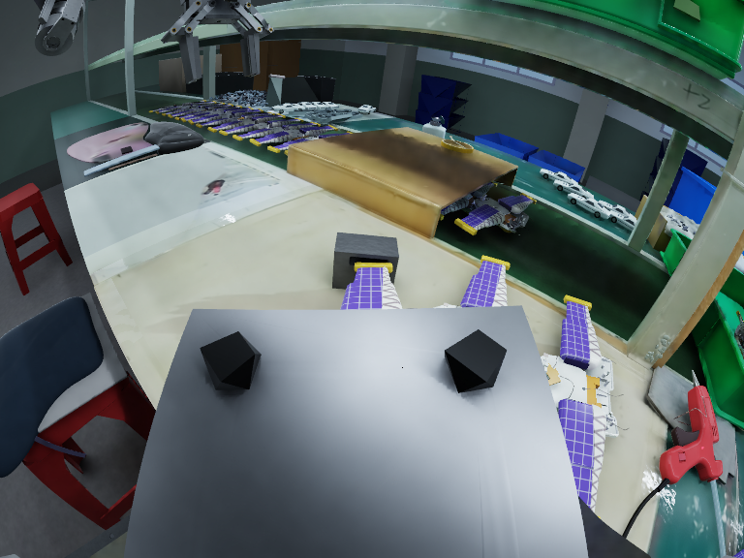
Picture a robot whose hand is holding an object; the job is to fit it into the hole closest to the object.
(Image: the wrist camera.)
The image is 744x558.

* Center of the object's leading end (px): (373,265)
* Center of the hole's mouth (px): (369,262)
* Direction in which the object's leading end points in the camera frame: [0.00, -0.41, 0.91]
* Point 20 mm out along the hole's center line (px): (369,273)
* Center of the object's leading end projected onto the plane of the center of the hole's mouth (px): (373,263)
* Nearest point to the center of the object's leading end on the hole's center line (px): (369,264)
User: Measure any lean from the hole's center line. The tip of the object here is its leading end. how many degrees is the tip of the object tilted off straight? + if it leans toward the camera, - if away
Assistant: -13.5°
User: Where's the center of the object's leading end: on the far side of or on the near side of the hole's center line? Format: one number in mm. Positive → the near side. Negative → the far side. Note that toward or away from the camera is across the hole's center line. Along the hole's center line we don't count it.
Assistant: -1
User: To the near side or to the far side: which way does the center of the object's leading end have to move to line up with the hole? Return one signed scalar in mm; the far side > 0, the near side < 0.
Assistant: -1
